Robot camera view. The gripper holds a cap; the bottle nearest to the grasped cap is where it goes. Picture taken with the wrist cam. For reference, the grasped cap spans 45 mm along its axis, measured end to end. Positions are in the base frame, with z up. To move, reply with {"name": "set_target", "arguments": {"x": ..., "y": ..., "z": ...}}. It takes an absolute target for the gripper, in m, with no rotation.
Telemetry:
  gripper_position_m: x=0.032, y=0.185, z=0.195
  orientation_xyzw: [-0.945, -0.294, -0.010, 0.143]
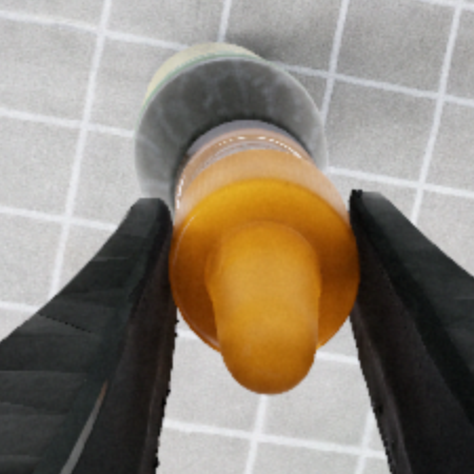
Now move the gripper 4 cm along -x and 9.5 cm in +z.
{"name": "set_target", "arguments": {"x": -0.008, "y": 0.185, "z": 0.290}}
